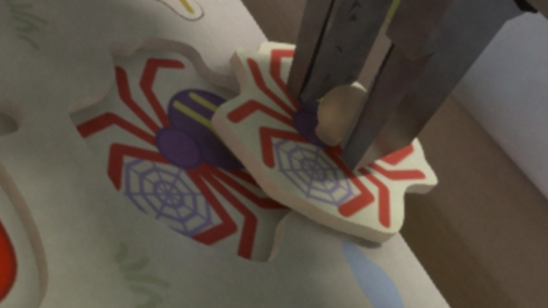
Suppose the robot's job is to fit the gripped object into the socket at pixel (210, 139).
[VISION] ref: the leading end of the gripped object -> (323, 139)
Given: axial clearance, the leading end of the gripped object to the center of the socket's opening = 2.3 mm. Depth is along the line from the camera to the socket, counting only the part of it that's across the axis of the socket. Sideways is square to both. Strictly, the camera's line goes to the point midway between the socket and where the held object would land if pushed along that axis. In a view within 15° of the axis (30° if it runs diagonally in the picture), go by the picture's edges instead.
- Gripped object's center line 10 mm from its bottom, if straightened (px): (351, 110)
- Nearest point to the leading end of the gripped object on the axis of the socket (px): (216, 132)
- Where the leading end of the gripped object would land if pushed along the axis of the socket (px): (317, 145)

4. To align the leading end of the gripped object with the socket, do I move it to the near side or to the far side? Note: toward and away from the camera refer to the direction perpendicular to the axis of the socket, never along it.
Near side

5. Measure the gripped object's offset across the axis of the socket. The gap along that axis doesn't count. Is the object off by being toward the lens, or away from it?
Away from the lens, 30.1 mm.

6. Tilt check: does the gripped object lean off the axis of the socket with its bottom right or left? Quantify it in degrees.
2.8° right

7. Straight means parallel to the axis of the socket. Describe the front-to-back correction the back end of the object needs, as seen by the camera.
Leaning away from the camera

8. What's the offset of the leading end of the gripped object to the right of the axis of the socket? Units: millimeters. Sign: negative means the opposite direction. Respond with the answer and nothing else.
18.8

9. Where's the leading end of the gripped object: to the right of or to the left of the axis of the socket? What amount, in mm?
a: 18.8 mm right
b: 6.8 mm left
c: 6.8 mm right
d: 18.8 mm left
a
